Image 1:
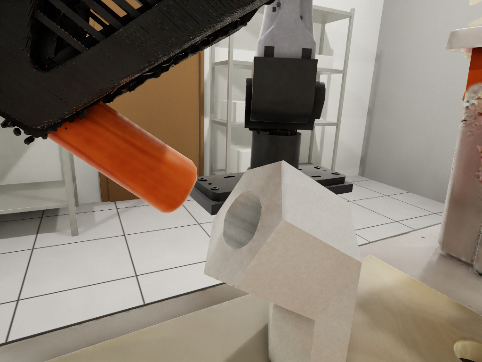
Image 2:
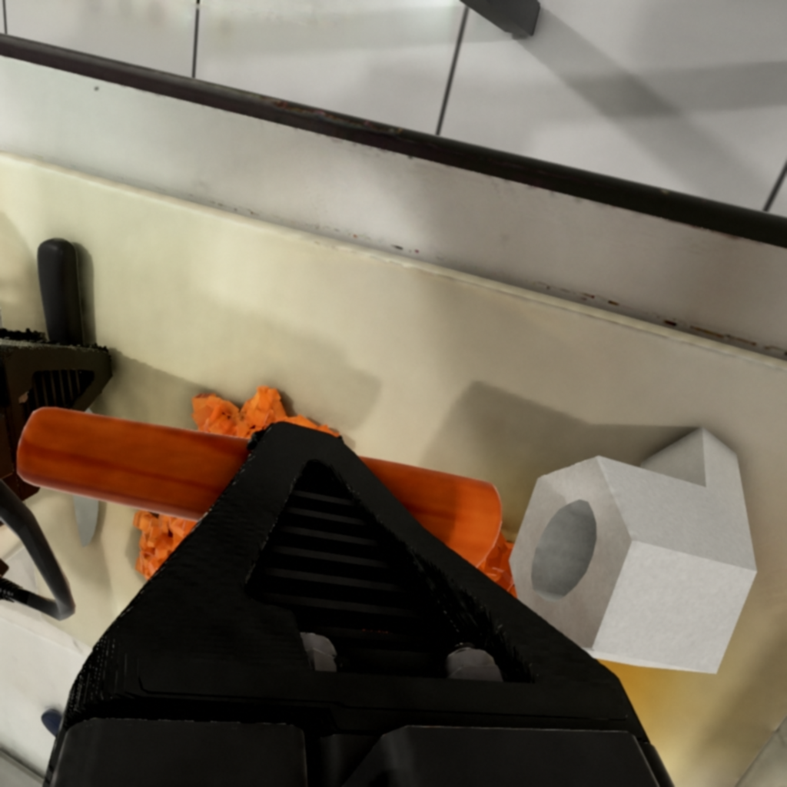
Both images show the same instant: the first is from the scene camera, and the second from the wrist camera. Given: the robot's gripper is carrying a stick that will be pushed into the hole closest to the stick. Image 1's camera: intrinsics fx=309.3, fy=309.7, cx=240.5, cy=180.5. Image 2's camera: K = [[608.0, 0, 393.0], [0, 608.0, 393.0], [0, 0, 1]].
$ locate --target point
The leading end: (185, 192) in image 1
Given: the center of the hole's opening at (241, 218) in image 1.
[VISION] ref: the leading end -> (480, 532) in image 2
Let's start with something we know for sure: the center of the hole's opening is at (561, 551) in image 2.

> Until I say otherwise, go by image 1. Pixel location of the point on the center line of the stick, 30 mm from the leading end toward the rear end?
(106, 139)
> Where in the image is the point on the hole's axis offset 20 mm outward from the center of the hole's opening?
(194, 194)
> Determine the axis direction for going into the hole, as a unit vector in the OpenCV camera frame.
[0.80, 0.46, 0.38]
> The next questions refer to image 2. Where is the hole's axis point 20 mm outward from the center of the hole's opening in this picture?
(493, 535)
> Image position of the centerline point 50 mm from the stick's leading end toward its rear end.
(287, 494)
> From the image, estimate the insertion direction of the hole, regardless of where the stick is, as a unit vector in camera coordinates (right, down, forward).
[0.92, 0.27, 0.27]
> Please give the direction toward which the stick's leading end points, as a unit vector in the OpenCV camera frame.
[0.89, 0.25, 0.37]
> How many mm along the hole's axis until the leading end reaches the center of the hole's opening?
23 mm
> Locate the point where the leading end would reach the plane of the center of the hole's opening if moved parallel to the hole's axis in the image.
(559, 551)
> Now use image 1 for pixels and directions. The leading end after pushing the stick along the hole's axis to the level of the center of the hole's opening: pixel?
(240, 220)
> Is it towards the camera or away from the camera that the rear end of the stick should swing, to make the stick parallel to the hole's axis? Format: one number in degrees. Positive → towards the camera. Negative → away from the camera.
1
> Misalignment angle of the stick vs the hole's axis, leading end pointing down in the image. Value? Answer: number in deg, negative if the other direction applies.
6
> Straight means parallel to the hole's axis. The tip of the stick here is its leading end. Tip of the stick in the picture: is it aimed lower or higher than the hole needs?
lower
